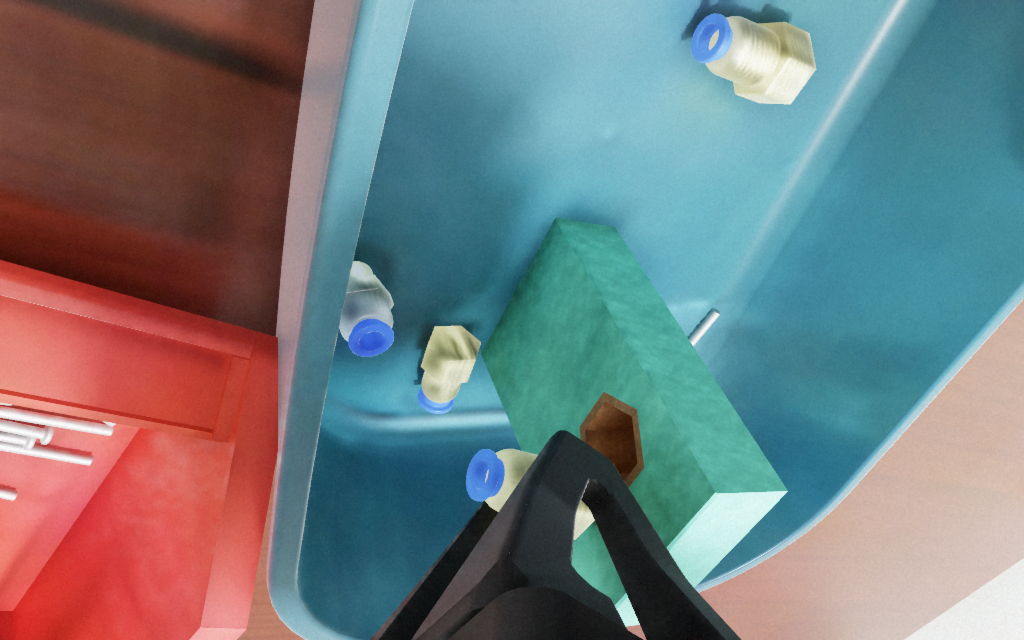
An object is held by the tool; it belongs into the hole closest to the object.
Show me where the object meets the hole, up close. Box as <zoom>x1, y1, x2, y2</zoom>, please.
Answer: <zoom>390, 300, 730, 640</zoom>
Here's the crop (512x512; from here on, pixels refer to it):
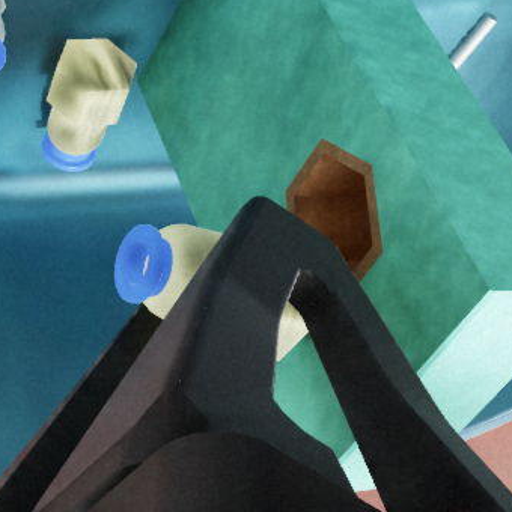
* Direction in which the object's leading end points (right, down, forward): [0.81, 0.28, 0.51]
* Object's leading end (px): [284, 295]
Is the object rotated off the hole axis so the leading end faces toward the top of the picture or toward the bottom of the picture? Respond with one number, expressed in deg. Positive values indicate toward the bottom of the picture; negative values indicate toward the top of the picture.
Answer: +11
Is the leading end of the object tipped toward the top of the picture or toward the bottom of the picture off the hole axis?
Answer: Down
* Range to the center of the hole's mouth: 19.5 cm
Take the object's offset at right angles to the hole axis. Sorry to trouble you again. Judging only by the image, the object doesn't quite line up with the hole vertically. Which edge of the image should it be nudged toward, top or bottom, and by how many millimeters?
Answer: Top, 11 mm
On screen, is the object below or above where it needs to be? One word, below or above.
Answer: below
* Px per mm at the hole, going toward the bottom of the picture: 6.7
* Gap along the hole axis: 10 mm
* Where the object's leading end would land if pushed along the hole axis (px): [337, 294]
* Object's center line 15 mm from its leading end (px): [200, 277]
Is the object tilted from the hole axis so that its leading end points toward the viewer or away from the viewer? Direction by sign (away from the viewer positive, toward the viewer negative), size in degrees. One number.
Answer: +3
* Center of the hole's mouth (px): [331, 220]
